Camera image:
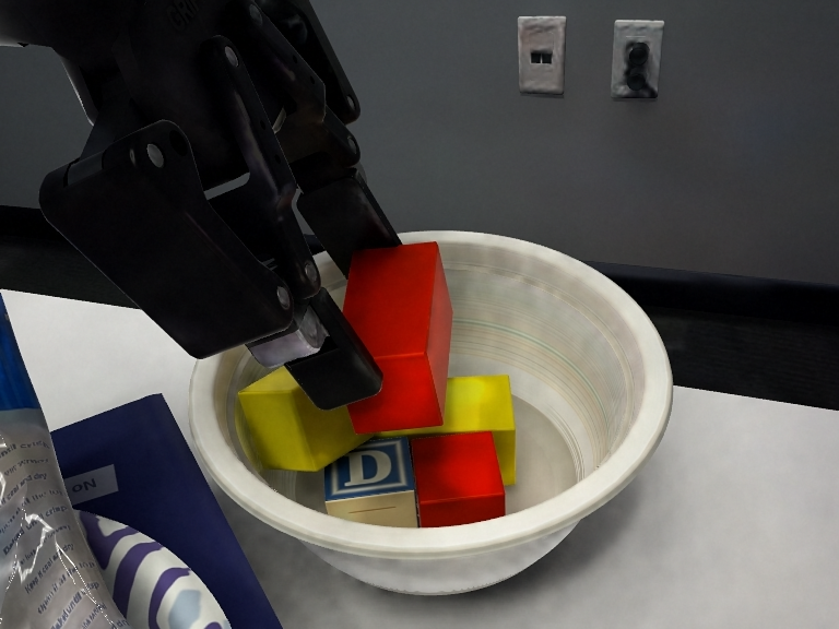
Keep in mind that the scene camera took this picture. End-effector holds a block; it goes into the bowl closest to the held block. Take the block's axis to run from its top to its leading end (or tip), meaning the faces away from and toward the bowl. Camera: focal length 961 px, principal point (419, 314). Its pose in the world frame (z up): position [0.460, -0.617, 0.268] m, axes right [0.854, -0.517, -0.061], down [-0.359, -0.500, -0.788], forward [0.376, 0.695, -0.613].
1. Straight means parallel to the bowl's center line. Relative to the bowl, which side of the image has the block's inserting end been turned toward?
Right

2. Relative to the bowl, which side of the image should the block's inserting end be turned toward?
Left

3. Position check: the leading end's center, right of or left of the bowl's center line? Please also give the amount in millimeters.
7 mm left

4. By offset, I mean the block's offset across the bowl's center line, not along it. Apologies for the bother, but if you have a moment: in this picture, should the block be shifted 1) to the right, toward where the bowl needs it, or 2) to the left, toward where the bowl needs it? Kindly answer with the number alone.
1

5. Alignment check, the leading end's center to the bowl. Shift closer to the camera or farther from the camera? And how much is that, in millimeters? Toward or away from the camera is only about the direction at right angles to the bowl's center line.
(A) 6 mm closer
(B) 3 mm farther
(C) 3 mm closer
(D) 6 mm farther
D

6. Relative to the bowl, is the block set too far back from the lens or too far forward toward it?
Too far forward toward the lens, 6 mm.

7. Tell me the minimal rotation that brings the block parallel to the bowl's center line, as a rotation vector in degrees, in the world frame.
[3, 5, 0]

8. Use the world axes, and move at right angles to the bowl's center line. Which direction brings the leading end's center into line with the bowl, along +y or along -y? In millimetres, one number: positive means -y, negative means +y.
-2

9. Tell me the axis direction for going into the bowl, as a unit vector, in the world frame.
[0.00, 0.00, -1.00]

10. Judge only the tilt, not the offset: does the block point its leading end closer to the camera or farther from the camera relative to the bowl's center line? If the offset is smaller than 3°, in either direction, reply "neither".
neither

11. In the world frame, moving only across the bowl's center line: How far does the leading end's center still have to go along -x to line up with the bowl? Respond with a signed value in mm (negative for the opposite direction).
-9
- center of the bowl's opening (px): (427, 361)
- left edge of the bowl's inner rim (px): (216, 379)
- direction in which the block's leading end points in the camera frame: [0.16, 0.78, 0.60]
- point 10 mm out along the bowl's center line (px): (426, 338)
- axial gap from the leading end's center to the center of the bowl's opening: 3 mm
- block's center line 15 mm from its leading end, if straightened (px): (404, 333)
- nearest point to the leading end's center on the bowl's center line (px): (427, 355)
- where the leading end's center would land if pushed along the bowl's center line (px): (408, 375)
